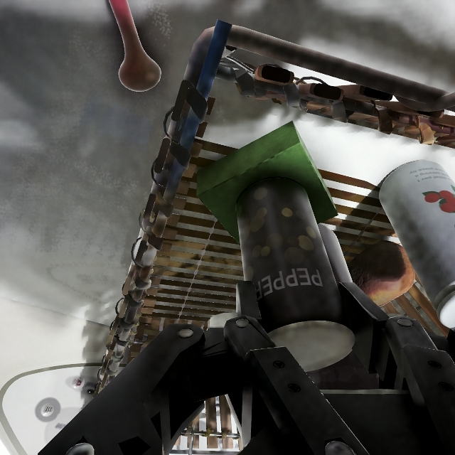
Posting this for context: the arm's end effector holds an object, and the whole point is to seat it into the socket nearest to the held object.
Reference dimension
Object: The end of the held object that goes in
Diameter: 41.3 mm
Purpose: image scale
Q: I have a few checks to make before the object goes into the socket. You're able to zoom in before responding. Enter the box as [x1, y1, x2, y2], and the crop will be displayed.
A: [120, 110, 400, 390]
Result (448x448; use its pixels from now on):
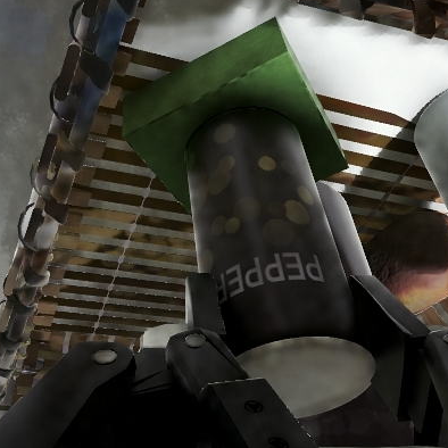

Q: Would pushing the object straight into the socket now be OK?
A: No. Move the object 2 mm away from the camera. Then guide it straight in.

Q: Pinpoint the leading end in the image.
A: [242, 150]

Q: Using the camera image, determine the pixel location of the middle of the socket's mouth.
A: [242, 152]

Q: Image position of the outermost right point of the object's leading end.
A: [297, 137]

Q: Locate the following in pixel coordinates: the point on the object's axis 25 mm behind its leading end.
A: [253, 200]

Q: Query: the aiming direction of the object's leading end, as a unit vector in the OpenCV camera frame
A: [-0.07, -0.71, 0.71]

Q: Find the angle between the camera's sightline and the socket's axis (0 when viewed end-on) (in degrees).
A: 42

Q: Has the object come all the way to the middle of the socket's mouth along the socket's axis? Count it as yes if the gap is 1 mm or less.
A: Yes

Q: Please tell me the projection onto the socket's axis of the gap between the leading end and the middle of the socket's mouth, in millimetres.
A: 1

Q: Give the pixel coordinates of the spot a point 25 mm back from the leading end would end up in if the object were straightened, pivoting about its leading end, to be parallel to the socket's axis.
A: [252, 199]

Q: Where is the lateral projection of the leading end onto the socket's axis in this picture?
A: [242, 154]

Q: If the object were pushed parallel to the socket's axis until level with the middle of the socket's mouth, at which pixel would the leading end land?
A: [241, 148]
